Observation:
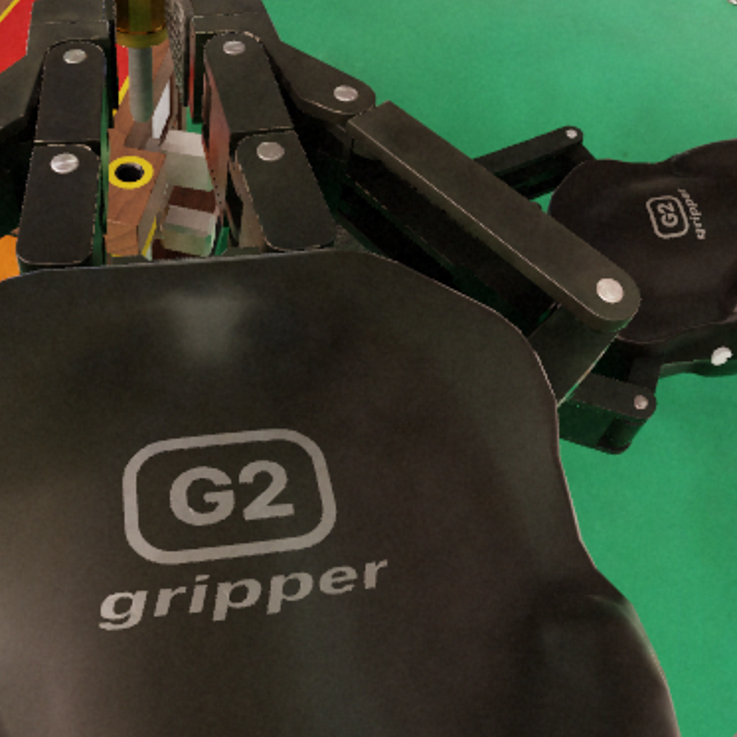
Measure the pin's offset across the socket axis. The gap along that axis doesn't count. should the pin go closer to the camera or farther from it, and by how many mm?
farther from the camera, 2 mm
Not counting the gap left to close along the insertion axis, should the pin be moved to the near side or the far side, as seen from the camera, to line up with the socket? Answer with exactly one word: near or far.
far
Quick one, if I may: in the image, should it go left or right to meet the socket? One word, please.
left
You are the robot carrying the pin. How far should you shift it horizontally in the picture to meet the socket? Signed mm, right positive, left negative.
-4 mm
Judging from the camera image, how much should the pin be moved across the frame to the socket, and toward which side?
4 mm toward the left
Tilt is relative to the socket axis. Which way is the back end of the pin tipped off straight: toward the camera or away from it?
The back end is tipped away from the camera.
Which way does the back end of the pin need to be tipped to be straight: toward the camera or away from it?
The back end needs to be tipped toward the camera.
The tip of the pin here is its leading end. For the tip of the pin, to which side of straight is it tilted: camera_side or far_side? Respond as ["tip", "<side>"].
["tip", "camera_side"]
